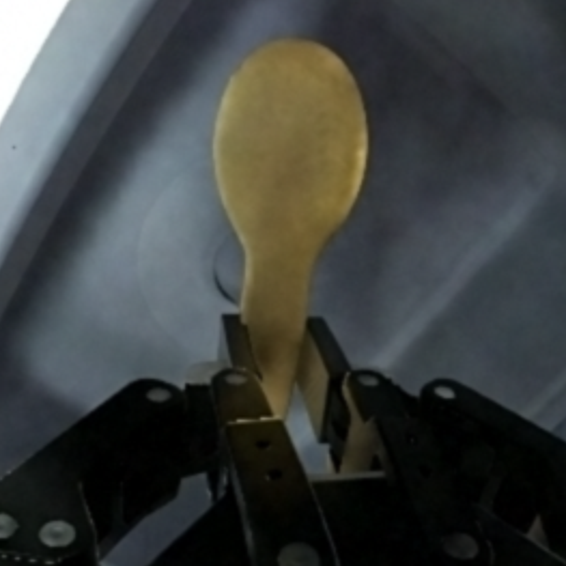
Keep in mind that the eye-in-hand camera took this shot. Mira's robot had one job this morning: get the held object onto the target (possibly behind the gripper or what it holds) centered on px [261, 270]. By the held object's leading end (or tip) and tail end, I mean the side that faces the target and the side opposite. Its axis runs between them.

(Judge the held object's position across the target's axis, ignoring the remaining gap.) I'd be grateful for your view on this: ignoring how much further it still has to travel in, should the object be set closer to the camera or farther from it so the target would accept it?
farther
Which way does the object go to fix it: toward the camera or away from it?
Away from the camera, 7.0 mm.
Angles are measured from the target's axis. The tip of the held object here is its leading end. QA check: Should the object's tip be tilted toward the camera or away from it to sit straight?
The tip should be tilted 2° toward the camera.
